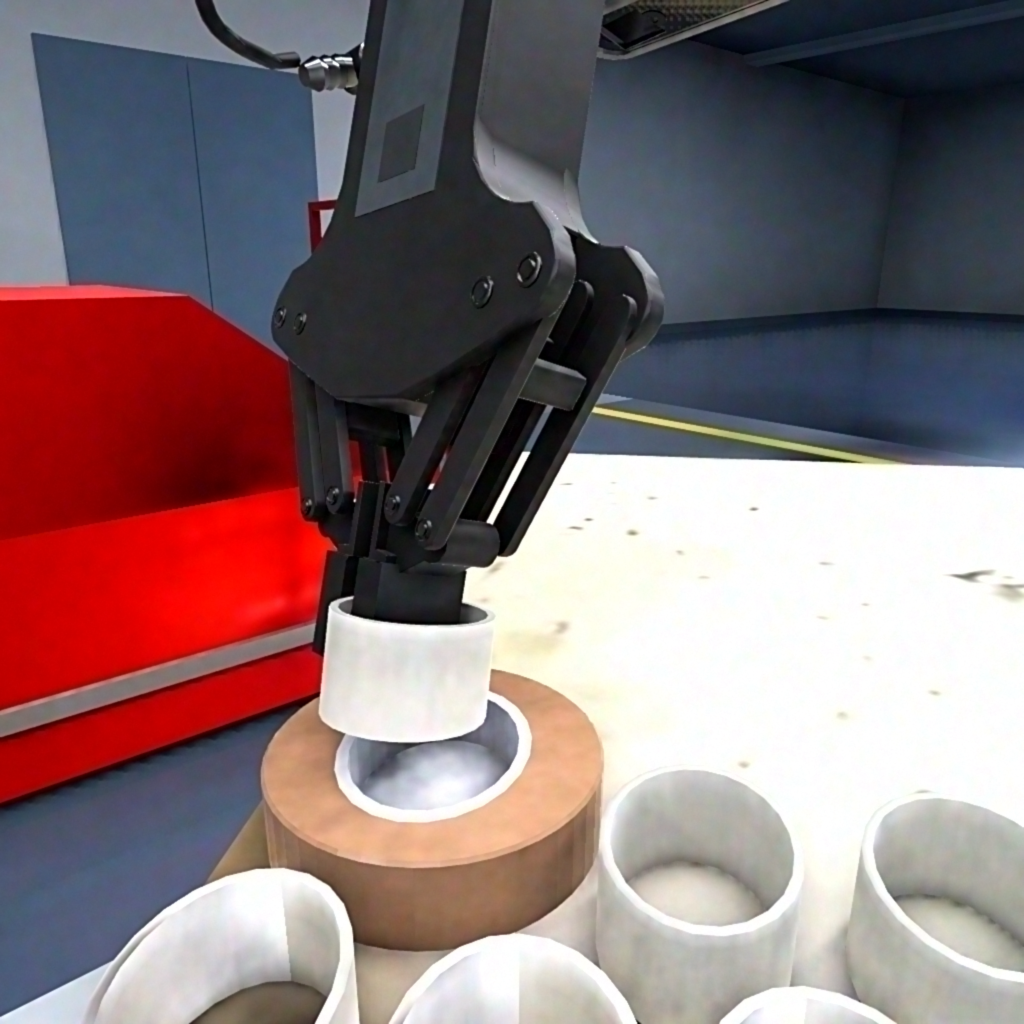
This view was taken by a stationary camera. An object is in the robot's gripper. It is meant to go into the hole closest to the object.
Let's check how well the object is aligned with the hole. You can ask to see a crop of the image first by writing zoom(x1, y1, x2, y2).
zoom(120, 470, 520, 870)
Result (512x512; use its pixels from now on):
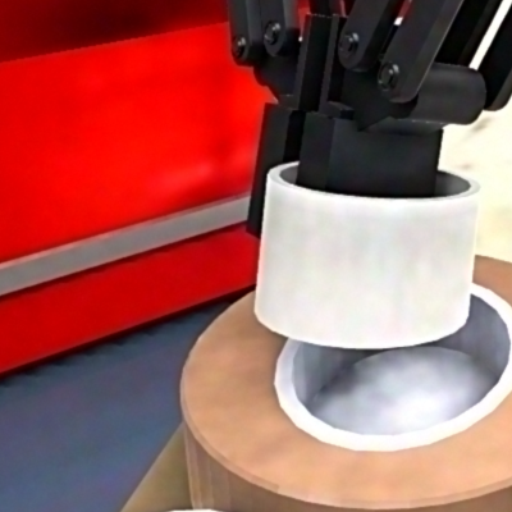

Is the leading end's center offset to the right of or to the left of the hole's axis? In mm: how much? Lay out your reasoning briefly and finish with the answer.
Leading end at [364, 309], hole at [403, 350]
Gap along the axis ≈ 5.1 mm
Pushed straight in, it lands at [365, 342]
Its miss has a component of 38.1 px left
Scale that way ≈ 7.48 px/mm
Offset = 38.1 / 7.48 = 5.1 mm
So: left, 5.1 mm

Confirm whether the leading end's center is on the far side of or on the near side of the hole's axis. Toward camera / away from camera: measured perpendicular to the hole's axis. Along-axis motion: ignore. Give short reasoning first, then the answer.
Leading end at [364, 309], hole at [403, 350]
Gap along the axis ≈ 5.1 mm
Pushed straight in, it lands at [365, 342]
Its miss has a component of 10.7 px to the far side
Scale that way ≈ 4.2 px/mm
Offset = 10.7 / 4.2 = 2.5 mm
So: far side

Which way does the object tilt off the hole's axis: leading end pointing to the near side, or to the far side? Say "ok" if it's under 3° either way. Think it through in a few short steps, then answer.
If it were straight, the object would be seen about 59° from end-on
It's seen about 74° from end-on
Its tail end leans 74 - 59 = 15° to the far side, so its leading end points to the near side
So: near side

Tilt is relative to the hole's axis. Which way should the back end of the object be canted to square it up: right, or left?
It should be canted left.

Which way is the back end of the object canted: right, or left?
It's canted right.
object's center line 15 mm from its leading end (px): [375, 199]
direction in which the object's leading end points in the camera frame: [-0.10, 0.99, 0.03]
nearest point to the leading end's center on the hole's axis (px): [402, 317]
